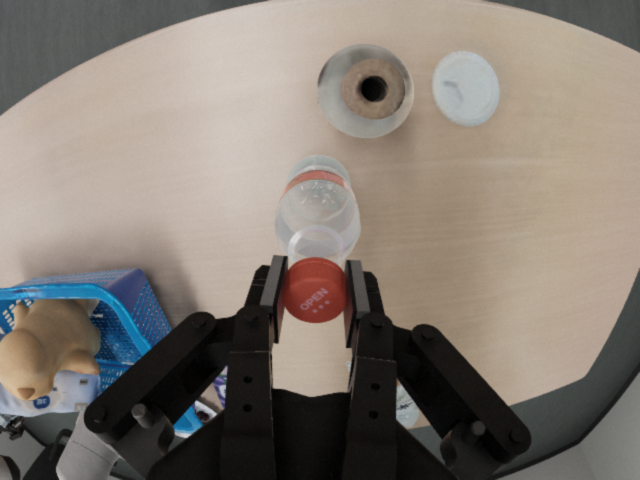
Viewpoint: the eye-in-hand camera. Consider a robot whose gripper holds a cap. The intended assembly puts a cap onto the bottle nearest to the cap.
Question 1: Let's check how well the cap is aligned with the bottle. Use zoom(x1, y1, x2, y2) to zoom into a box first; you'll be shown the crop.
zoom(250, 210, 390, 350)
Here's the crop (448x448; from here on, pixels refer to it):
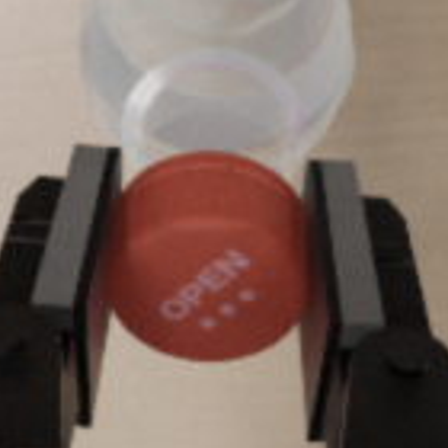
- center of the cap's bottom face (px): (210, 229)
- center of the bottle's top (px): (213, 136)
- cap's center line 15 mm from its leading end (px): (206, 299)
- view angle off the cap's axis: 40.2 degrees
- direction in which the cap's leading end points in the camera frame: [0.02, -0.53, 0.85]
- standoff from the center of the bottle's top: 25.4 mm
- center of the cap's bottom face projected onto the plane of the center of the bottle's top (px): (212, 145)
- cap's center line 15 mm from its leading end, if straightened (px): (208, 290)

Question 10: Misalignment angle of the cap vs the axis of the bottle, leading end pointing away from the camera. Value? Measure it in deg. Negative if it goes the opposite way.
-5.9

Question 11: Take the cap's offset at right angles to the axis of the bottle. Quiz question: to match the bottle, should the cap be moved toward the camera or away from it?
Toward it

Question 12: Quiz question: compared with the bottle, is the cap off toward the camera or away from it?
Away from it

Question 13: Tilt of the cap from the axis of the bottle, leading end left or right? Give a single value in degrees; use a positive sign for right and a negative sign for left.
0.9
